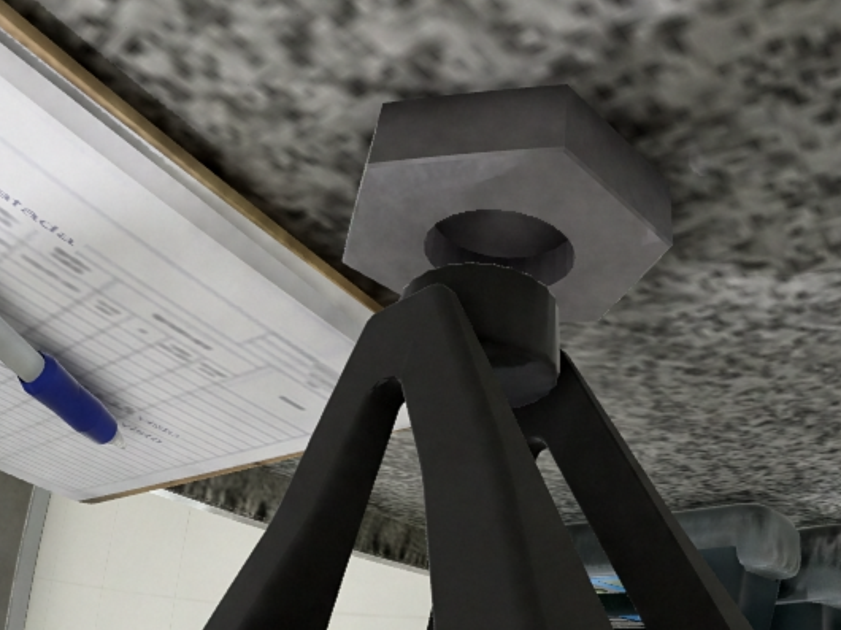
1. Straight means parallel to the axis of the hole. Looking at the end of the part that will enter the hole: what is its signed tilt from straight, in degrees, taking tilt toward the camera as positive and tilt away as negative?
-3°
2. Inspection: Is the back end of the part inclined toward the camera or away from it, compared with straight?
The back end is inclined 3° toward the camera.
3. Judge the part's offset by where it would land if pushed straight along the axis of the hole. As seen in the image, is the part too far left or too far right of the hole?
Too far left
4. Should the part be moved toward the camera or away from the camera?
away from the camera
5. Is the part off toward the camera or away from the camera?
toward the camera
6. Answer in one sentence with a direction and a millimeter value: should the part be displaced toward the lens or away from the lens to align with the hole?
It should be displaced 8.1 mm away from the lens.
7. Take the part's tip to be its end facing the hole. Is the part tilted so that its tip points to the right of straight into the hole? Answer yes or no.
no
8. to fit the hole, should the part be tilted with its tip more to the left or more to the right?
right
